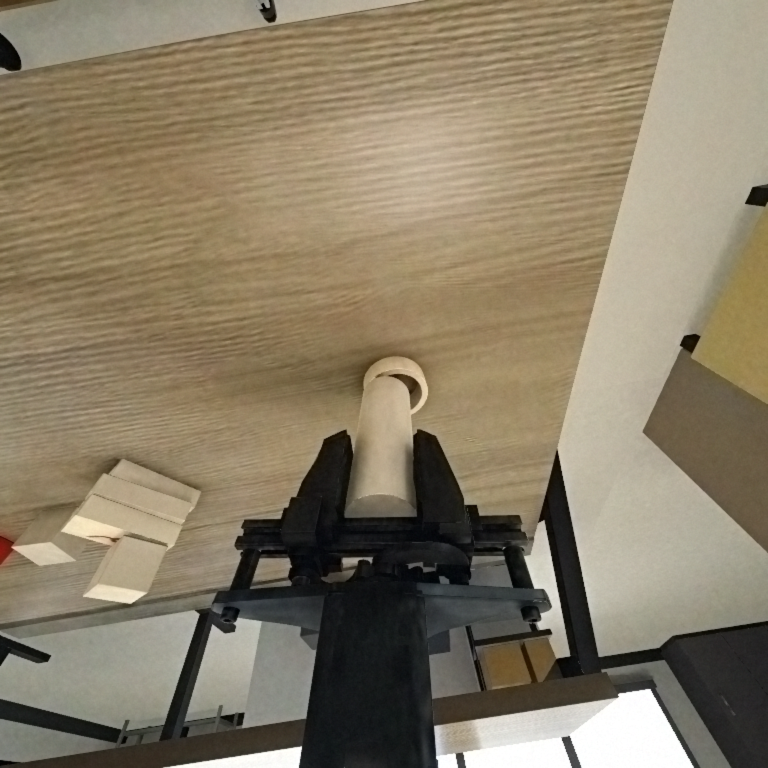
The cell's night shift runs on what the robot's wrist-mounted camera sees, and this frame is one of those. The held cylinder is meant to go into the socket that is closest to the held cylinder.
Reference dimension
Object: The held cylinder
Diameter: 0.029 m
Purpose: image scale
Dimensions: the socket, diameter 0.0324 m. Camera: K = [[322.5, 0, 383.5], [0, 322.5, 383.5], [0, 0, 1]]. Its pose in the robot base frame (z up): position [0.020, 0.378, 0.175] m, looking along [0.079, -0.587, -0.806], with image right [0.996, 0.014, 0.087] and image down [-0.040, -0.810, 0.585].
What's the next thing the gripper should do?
Tilt the held cylinder's back end 5.5° right and 7.5° away from the camera, pivoting on its leading end. Shift the held cylinder 6 mm right and 3 mm away from the camera. Then slide it straight in.

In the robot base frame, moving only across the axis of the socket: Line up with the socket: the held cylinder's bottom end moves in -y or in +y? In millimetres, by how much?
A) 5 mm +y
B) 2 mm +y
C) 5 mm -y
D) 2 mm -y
D

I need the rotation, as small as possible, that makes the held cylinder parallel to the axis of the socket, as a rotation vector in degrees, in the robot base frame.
[6, 7, 0]

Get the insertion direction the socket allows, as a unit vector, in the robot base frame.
[0.00, 0.00, -1.00]

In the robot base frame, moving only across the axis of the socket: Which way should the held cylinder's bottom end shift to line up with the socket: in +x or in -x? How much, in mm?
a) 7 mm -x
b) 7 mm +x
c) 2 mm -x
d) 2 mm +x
b

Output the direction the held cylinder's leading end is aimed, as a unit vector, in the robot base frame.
[0.12, -0.11, -0.99]

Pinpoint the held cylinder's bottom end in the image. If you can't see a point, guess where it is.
[386, 396]

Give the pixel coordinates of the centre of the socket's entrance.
[396, 395]

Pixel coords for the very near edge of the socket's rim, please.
[393, 374]

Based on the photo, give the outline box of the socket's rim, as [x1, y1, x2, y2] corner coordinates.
[370, 374, 421, 414]

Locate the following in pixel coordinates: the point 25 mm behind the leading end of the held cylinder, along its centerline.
[385, 420]

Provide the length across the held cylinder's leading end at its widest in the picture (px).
46 px

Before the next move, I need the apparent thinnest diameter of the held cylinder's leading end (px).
39 px

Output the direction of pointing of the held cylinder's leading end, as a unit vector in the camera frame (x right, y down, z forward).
[0.03, -0.49, 0.87]

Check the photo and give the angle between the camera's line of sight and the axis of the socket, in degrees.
38.7°

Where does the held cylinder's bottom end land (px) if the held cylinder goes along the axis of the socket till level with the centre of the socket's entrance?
[385, 393]
